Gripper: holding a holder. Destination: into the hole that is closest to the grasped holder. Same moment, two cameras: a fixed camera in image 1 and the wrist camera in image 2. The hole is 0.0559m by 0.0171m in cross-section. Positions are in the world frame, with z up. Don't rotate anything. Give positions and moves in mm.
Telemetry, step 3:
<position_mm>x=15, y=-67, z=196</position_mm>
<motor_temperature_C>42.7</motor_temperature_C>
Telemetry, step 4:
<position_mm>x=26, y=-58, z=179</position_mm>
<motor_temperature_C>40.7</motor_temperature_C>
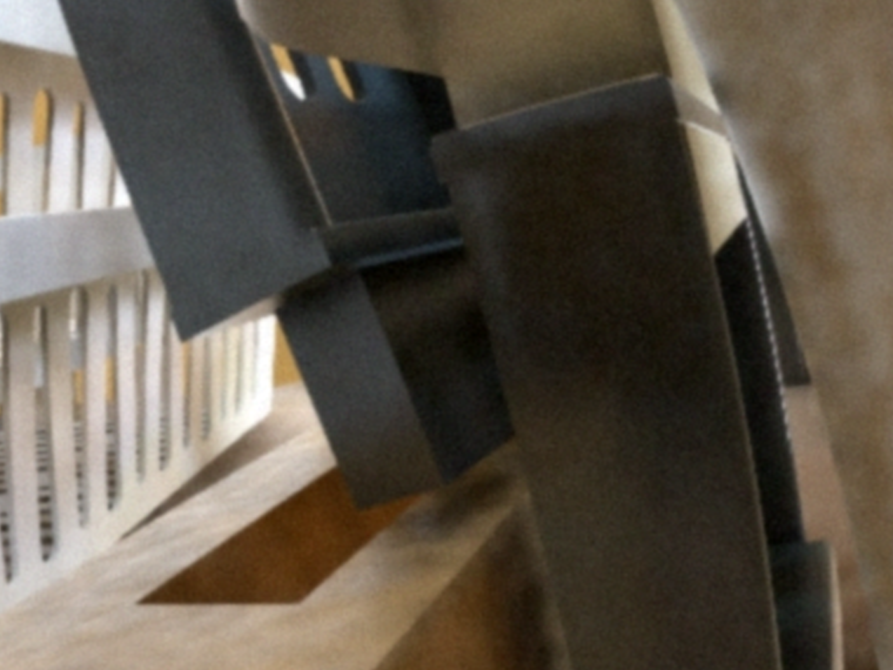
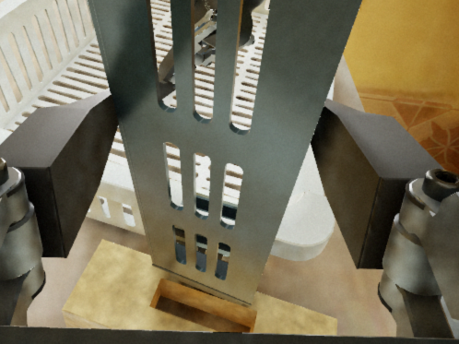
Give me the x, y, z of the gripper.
x=26, y=-58, z=179
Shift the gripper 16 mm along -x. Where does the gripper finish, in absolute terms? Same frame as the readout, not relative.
x=10, y=-58, z=179
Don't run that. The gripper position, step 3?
x=15, y=-67, z=196
